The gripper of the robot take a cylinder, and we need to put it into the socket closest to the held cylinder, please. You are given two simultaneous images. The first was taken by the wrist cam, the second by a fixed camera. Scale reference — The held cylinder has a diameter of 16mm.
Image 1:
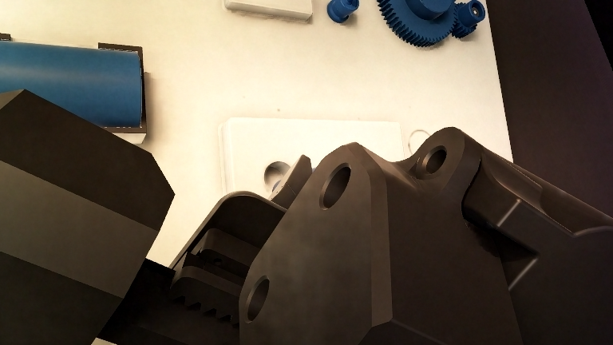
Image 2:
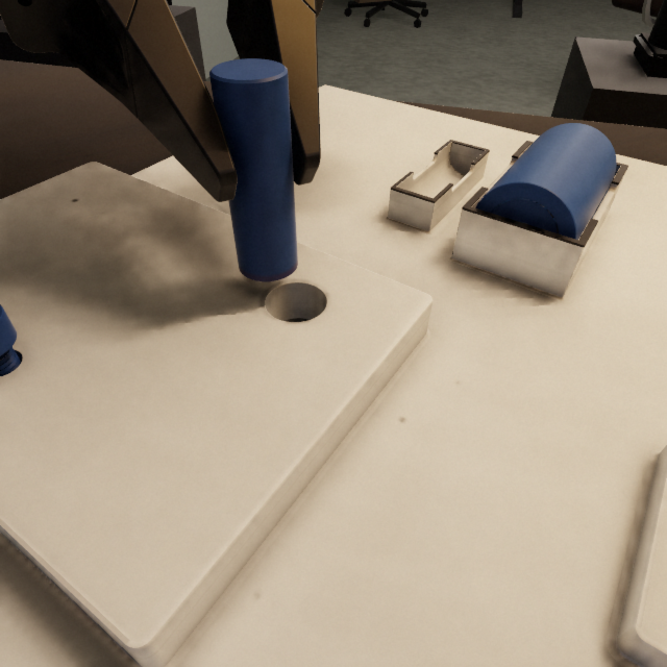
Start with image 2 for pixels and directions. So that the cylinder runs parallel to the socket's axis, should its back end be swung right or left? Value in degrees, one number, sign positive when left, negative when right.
-0.6
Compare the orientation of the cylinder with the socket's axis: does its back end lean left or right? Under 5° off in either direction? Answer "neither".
neither
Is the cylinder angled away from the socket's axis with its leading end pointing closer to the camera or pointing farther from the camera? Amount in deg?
0.7° closer
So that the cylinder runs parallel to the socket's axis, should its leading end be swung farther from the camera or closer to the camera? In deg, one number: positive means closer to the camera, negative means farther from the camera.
-0.7
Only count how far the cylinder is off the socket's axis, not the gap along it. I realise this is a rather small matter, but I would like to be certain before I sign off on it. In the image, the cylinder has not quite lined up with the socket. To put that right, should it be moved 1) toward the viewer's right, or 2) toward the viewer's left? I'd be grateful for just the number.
1
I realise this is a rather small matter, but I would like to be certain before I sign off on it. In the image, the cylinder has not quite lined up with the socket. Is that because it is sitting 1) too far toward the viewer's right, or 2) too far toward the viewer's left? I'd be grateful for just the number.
2
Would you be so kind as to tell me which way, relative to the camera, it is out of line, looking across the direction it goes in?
Away from the camera
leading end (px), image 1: x=286, y=194
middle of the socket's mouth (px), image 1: x=280, y=177
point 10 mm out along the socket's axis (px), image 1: x=288, y=174
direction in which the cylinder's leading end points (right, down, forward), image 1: [-0.44, 0.15, 0.88]
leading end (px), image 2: x=268, y=265
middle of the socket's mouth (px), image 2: x=295, y=301
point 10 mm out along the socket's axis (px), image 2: x=294, y=271
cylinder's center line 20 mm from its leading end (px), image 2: x=261, y=198
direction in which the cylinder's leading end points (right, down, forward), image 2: [0.00, 0.73, 0.68]
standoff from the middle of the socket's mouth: 8 mm
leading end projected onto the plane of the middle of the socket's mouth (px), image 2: x=270, y=287
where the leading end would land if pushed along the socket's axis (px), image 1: x=280, y=196
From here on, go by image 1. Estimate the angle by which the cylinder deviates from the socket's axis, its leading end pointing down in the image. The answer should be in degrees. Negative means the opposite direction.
-0.8
